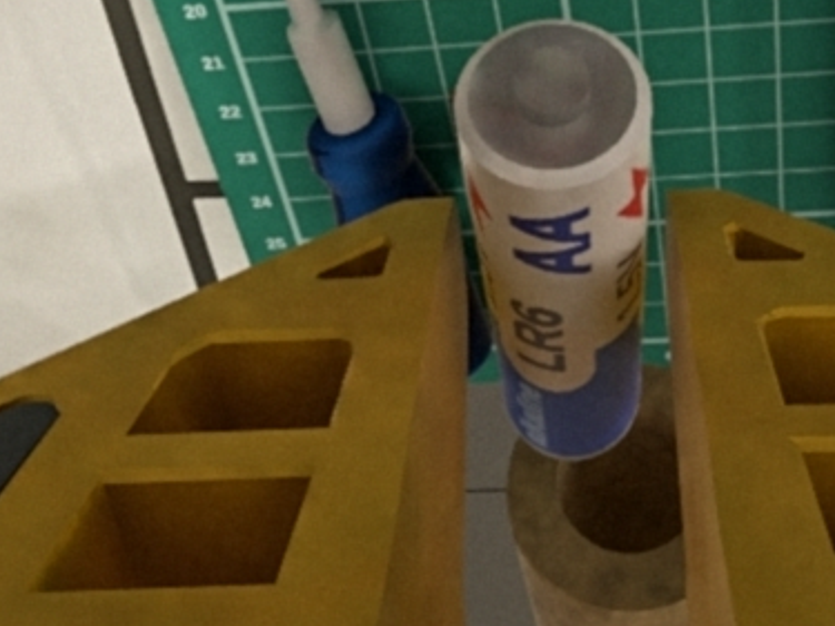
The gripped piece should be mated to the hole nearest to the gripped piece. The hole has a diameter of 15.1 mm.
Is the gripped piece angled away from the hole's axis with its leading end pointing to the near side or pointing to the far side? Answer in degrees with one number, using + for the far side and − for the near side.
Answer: 14
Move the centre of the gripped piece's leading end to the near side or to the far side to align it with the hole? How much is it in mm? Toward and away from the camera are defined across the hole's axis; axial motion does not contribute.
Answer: far side, 1 mm
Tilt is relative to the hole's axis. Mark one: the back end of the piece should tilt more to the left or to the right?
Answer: left
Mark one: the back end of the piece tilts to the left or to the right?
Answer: right
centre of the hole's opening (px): x=629, y=475
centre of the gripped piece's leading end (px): x=572, y=389
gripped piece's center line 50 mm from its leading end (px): x=551, y=86
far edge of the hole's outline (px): x=616, y=406
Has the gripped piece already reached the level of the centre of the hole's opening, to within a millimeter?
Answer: no
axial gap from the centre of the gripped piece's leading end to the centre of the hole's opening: 16 mm
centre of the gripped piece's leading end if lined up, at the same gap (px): x=613, y=376
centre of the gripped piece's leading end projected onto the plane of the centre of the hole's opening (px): x=591, y=488
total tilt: 14 deg
